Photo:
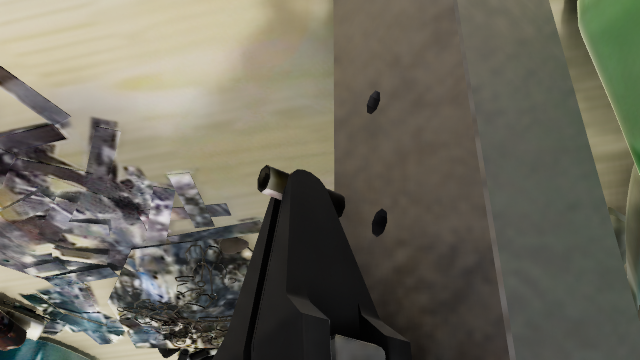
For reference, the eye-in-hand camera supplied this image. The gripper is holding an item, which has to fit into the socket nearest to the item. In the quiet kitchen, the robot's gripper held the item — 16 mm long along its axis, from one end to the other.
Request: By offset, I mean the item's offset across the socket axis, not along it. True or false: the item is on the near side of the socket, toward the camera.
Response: True
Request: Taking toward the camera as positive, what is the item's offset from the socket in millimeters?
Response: 2.6 mm
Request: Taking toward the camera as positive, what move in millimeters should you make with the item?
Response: -2.6 mm
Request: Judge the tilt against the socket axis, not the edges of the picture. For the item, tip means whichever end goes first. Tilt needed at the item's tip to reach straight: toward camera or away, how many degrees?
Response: Toward, 4.7°
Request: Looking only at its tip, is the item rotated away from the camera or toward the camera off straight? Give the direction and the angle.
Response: Away from the camera, 4.7°
